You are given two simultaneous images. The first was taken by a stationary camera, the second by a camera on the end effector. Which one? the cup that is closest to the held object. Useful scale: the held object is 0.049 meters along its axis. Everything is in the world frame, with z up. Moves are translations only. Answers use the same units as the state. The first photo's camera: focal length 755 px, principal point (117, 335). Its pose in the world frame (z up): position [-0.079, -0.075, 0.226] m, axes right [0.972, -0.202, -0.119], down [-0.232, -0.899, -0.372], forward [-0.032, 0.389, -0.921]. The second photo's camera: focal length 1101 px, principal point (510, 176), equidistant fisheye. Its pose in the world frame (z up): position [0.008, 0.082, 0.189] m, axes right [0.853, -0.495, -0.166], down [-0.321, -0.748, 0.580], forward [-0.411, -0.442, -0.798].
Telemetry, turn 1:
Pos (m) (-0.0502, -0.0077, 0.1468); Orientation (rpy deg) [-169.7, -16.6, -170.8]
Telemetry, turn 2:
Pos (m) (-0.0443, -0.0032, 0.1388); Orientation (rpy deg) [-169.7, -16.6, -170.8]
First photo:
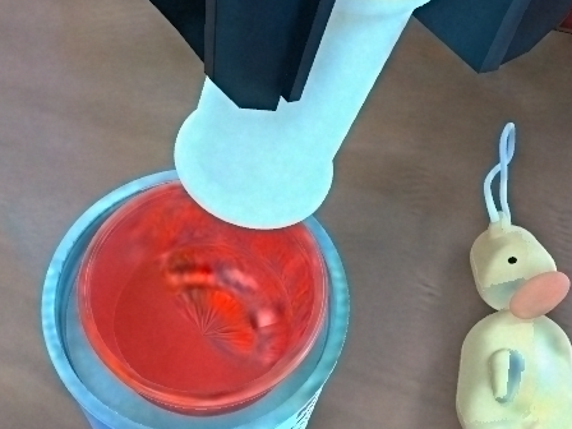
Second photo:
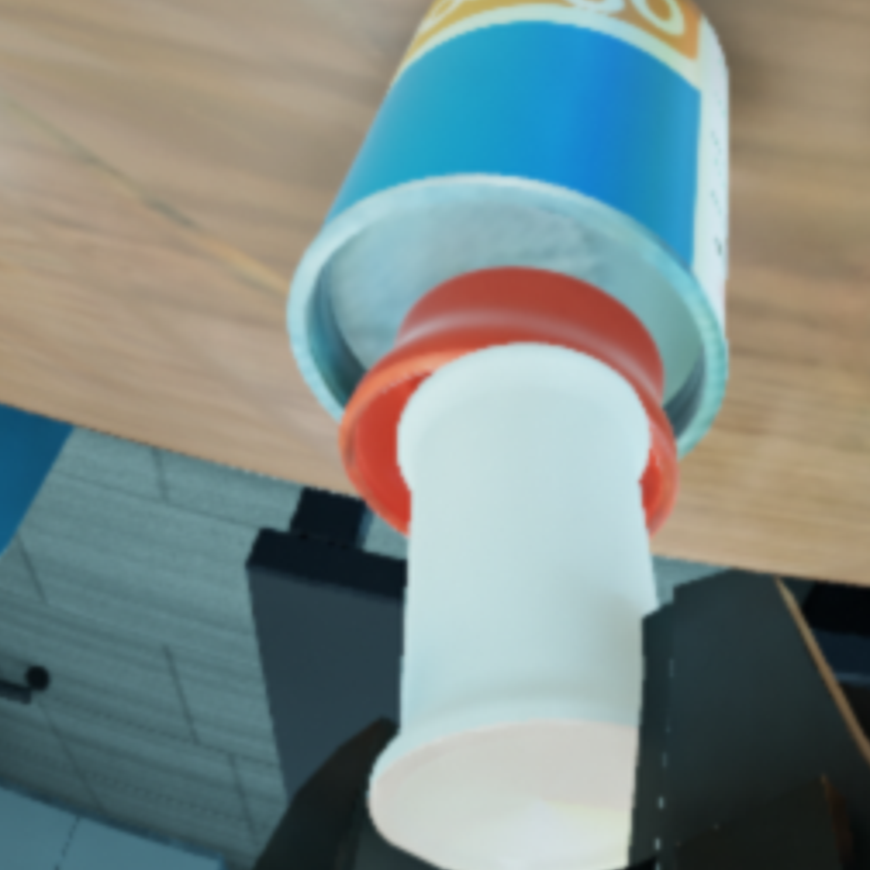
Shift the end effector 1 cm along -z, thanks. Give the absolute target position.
(-0.0443, -0.0032, 0.1288)
